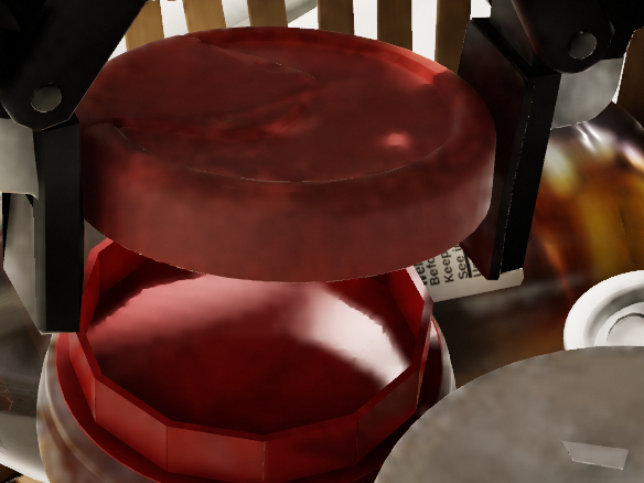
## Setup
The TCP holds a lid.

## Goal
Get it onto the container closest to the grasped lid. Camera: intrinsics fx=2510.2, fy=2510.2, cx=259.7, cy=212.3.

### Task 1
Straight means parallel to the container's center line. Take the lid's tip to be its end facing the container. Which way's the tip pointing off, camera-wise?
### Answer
Toward the camera.

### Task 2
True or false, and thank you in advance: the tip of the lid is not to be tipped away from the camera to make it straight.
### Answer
False

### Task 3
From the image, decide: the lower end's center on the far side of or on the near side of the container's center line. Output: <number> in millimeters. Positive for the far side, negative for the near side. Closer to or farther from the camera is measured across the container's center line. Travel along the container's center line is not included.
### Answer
-0.2

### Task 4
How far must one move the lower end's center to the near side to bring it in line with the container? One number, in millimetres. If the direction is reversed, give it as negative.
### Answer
-0.2

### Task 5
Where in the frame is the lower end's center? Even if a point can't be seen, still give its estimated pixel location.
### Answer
(278, 183)

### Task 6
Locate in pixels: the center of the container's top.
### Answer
(251, 306)

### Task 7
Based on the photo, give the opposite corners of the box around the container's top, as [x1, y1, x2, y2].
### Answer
[72, 188, 430, 438]

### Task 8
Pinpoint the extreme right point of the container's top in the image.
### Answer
(432, 313)

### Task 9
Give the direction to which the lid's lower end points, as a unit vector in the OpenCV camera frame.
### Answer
[-0.03, 0.89, 0.45]

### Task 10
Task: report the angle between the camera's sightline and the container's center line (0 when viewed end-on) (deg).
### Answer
46 degrees

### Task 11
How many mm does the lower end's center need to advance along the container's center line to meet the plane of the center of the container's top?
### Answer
26.8 mm

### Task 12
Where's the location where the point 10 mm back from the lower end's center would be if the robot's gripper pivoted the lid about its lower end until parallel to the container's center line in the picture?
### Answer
(280, 133)

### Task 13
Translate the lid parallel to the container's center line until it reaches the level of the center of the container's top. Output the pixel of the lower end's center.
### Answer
(273, 308)

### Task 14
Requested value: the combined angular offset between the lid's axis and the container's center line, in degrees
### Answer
15 degrees
